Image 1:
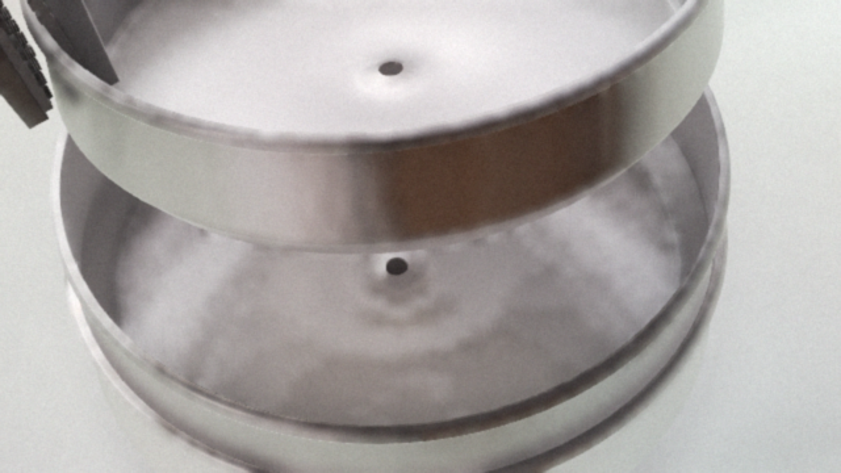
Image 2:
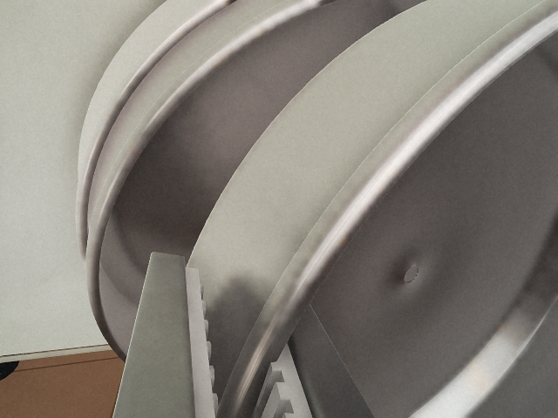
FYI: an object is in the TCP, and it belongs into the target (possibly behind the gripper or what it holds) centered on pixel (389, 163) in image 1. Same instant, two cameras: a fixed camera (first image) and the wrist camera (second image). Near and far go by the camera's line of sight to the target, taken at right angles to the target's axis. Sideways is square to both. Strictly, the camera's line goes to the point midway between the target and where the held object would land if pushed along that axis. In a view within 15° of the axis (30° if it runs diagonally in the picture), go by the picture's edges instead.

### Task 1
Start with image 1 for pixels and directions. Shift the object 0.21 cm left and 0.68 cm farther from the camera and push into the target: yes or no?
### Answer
No. That move goes the wrong way. Tilt the object's back end 2° right and 11° closer to the camera, pivoting on its leading end. Shift the object 0.21 cm left and 0.68 cm closer to the camera. Then guide it straight in.
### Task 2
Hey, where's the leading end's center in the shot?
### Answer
(391, 75)
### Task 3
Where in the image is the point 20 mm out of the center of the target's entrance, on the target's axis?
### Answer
(384, 103)
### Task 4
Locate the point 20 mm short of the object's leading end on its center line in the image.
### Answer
(383, 1)
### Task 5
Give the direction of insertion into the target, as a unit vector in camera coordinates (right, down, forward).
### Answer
[0.04, 0.66, 0.75]
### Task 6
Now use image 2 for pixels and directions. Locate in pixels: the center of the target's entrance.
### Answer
(347, 240)
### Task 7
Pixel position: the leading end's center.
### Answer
(407, 271)
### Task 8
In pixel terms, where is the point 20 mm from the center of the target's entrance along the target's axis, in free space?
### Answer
(384, 283)
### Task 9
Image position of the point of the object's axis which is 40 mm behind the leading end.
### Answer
(537, 364)
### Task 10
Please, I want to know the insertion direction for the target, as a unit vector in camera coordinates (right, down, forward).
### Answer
[-0.43, -0.57, 0.70]
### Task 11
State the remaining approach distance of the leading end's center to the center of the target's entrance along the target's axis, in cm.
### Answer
2.18 cm
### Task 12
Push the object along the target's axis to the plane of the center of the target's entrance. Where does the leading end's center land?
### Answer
(364, 226)
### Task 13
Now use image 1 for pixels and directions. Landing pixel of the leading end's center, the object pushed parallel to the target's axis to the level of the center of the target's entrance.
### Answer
(396, 140)
